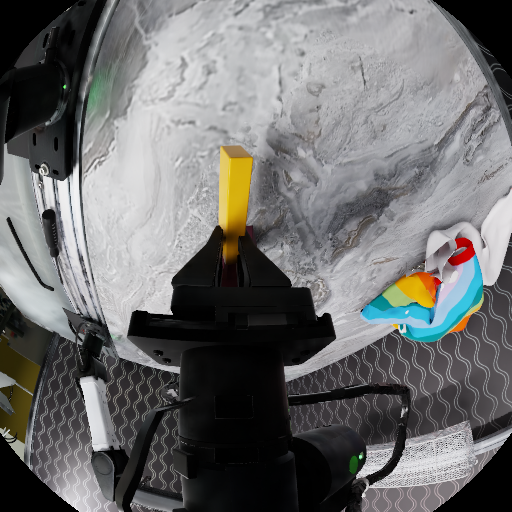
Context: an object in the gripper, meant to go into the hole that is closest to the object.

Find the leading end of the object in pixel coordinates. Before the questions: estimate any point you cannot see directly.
[230, 253]

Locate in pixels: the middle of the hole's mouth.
[233, 265]

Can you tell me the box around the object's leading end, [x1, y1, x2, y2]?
[218, 241, 242, 266]

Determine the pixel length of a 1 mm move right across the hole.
1.1

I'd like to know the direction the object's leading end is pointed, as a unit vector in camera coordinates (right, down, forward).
[-0.11, 0.71, 0.70]

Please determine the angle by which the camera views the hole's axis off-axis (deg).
45

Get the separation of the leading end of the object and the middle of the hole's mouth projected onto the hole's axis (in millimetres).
15.2

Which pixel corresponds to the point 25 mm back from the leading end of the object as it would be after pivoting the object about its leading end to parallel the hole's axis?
[222, 230]

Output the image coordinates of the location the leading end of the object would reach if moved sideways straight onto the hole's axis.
[229, 253]

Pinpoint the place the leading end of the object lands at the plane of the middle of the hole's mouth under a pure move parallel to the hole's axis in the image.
[234, 264]

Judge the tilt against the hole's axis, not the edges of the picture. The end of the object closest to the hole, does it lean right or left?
It leans left.

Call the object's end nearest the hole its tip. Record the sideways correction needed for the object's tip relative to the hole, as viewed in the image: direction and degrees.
Right, 15°

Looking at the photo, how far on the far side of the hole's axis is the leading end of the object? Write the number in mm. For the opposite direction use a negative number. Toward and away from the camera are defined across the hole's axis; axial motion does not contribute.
0.5

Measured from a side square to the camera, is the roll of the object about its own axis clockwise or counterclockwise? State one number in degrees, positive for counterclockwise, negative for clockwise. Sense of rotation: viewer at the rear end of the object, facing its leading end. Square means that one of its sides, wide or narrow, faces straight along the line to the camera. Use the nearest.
16

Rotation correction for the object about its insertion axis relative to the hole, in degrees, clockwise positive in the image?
+18

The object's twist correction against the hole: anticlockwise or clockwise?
The twist correction is clockwise.

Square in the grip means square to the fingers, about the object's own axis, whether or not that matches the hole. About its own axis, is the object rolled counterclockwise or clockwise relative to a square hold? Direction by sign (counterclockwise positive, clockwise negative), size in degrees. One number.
15
